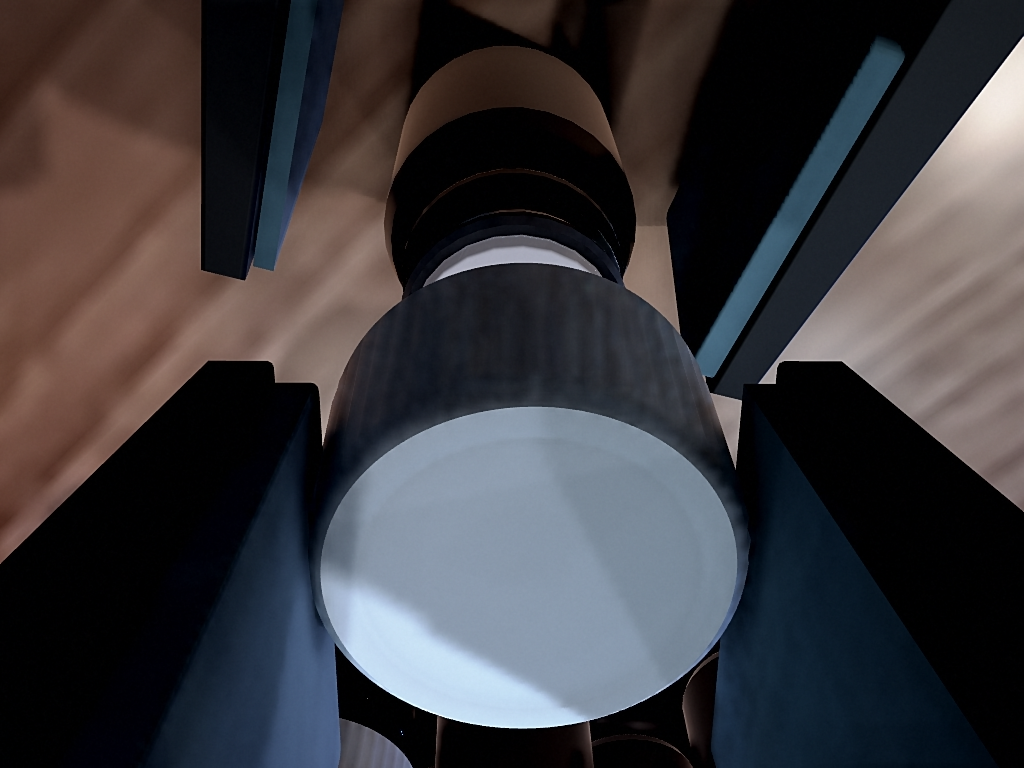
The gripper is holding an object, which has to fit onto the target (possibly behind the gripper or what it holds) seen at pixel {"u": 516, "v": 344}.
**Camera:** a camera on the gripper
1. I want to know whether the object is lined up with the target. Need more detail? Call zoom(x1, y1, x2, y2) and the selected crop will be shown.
zoom(340, 160, 910, 730)
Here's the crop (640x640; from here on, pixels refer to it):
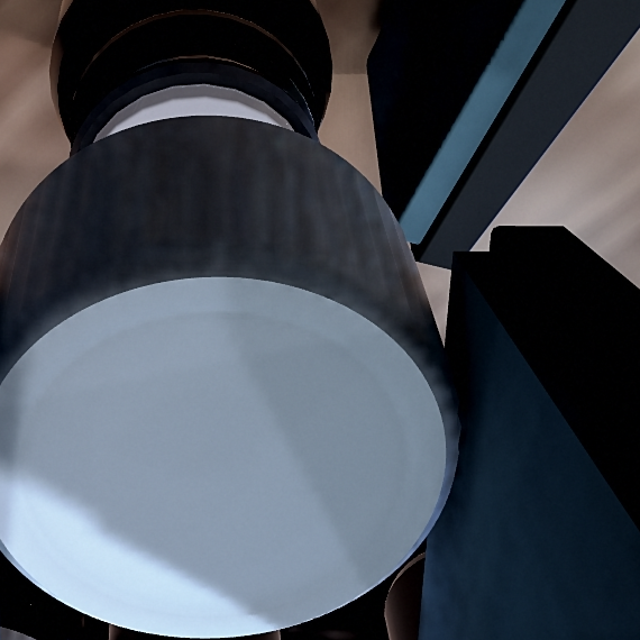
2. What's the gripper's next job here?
It's lined up and straight, so guide it straight on.
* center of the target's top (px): (197, 206)
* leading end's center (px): (203, 309)
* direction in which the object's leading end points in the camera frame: [-0.02, -0.50, 0.86]
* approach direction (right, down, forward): [-0.02, -0.52, 0.85]
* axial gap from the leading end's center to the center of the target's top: 10.6 mm
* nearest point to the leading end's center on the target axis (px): (201, 288)
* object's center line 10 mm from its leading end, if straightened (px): (208, 407)
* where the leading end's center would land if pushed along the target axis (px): (199, 226)
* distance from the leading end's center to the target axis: 1.6 mm
